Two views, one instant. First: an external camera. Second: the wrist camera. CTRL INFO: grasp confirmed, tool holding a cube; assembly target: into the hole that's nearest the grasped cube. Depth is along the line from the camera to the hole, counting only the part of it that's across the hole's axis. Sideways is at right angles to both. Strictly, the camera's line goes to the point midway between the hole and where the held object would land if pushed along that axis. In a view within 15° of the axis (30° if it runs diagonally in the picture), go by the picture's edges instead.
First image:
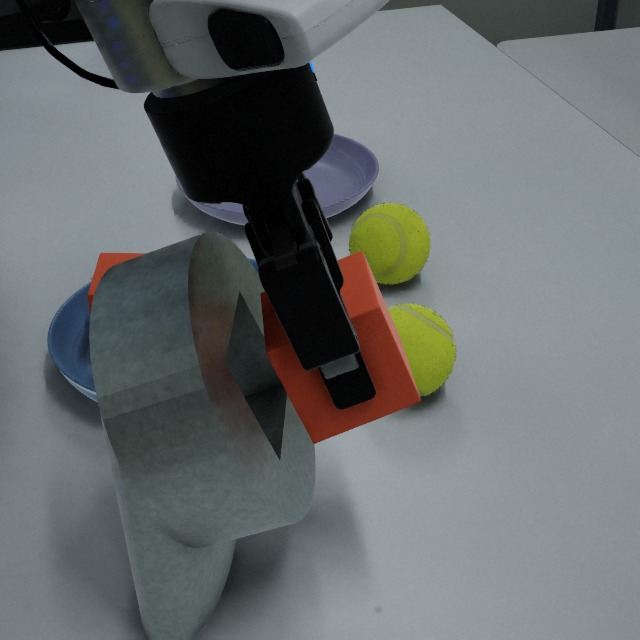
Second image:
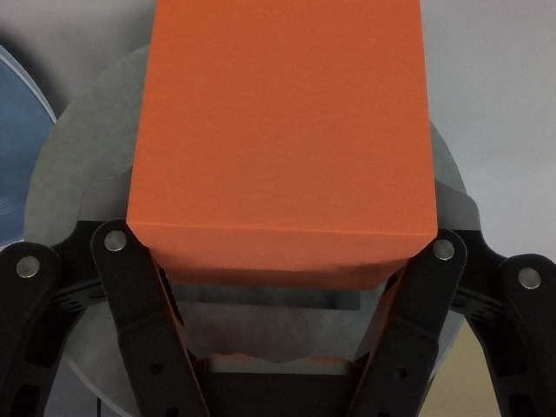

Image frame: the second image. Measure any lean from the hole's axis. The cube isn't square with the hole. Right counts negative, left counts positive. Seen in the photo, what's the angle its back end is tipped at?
8°

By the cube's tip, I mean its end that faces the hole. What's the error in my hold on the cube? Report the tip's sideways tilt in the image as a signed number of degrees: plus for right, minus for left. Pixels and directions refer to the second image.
8°

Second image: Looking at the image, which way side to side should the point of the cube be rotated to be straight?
Left

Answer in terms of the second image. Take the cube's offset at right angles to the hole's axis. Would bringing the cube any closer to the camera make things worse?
No

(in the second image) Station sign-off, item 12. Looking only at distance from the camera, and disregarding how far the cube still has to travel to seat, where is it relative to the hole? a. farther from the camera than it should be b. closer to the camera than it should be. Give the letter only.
a

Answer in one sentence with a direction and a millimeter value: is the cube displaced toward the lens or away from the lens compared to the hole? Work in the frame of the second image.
It is displaced 0.6 mm away from the lens.

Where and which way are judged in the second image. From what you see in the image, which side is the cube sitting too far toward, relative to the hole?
The right

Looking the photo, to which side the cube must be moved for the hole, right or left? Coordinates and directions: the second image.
Left

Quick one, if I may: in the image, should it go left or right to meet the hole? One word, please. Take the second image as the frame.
left
